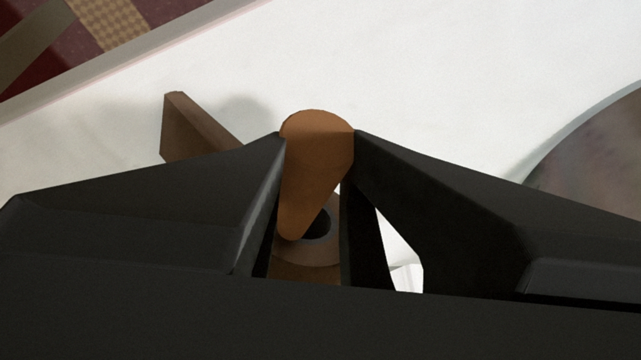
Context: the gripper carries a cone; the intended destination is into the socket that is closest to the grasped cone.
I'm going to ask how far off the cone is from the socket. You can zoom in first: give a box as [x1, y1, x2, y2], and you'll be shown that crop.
[150, 70, 440, 360]
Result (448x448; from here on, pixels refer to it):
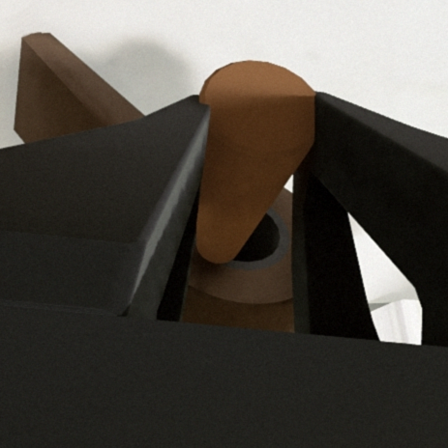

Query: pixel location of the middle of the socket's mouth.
[236, 228]

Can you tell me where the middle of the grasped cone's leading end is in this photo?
[216, 247]

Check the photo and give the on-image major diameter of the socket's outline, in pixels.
90 px

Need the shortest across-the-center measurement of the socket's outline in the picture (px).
60 px

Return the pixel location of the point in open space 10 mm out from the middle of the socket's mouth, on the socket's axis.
[250, 189]

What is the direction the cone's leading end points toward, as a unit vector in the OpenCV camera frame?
[-0.21, 0.57, 0.80]

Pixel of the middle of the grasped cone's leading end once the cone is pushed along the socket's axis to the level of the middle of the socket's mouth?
[215, 252]

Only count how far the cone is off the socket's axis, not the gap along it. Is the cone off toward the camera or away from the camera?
toward the camera

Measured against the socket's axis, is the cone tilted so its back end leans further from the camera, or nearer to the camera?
nearer

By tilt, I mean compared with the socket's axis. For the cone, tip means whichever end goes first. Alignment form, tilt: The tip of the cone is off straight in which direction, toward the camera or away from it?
The tip is off straight by 16° away from the camera.

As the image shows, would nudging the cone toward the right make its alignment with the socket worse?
No

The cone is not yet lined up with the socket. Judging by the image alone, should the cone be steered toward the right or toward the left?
Toward the right
